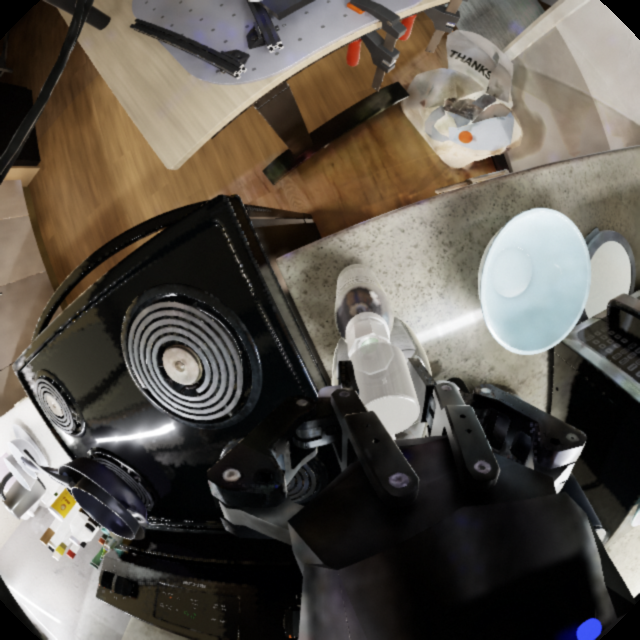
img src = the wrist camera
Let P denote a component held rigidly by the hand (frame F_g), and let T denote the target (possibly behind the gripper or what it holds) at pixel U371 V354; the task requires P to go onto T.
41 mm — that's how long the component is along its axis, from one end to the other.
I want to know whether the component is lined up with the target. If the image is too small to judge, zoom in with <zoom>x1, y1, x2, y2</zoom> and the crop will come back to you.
<zoom>300, 300, 430, 430</zoom>
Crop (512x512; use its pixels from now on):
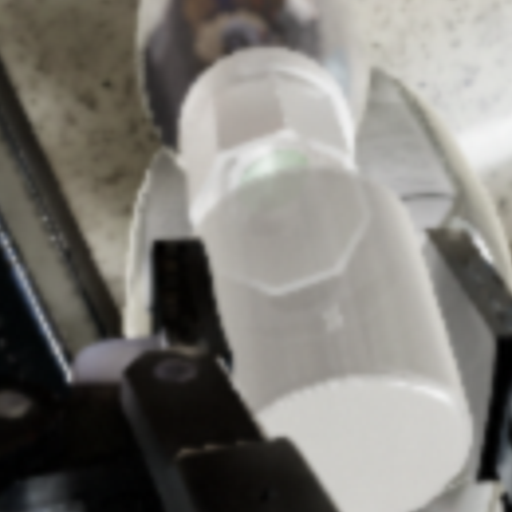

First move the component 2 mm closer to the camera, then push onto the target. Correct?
No. Tilt the component's back end 12.5° closer to the camera, pivoting on its leading end. Then make that move, and guide it straight on.
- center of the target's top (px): (281, 214)
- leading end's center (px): (300, 259)
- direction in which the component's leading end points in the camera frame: [0.00, -0.52, 0.85]
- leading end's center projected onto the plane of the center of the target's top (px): (293, 224)
